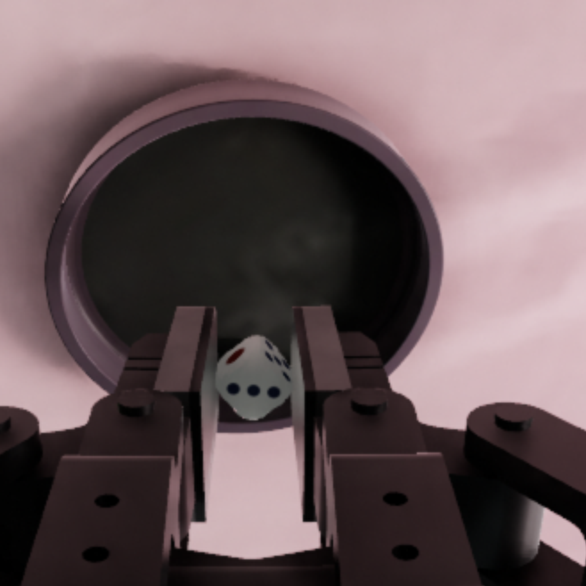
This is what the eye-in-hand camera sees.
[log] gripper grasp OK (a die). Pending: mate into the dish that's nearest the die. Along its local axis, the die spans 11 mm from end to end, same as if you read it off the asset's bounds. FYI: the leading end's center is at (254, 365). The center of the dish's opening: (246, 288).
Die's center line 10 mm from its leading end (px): (253, 388)
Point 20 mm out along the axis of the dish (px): (254, 348)
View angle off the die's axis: 24.6°
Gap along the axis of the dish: 23.8 mm
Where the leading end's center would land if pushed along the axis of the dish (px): (245, 291)
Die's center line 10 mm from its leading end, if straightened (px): (259, 401)
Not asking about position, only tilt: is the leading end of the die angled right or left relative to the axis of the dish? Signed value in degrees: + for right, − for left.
3.9
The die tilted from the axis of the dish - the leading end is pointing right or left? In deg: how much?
Right, 3.9°
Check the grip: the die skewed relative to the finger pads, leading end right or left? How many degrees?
Right, 1.0°
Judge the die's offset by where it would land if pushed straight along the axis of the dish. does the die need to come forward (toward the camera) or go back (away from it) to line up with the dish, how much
forward, 0.8 mm
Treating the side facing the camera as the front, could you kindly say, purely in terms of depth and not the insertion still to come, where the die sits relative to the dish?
Behind it
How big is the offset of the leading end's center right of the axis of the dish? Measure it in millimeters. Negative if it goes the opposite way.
-0.3
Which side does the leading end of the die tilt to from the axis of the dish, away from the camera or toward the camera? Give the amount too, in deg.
Away, 15.5°
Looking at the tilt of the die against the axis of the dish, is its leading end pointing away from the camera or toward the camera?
Away
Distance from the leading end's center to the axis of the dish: 0.8 mm
